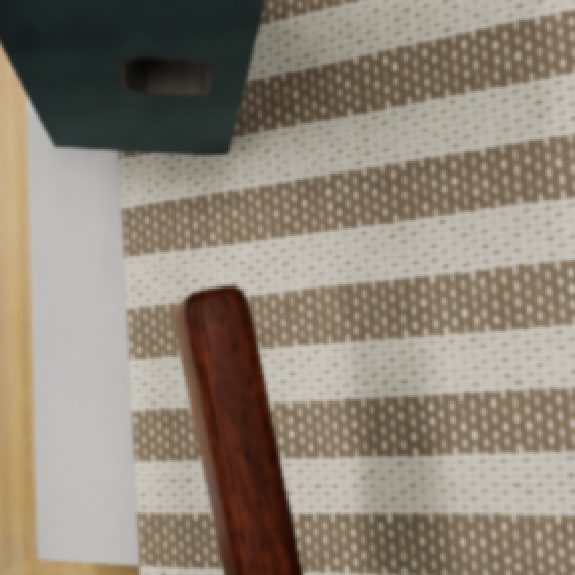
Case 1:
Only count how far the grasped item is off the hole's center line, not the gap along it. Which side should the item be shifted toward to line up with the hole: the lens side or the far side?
the far side

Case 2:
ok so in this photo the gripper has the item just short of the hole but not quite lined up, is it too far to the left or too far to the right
too far to the right

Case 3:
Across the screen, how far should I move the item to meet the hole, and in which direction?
8.0 mm to the left

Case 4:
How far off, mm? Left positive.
-8.0 mm

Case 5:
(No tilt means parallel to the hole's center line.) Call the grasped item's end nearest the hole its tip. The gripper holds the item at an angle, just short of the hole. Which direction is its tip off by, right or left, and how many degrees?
Left, 14 degrees

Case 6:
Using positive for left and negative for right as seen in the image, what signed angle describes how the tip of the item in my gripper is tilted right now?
14°

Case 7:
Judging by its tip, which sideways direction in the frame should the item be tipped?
Right
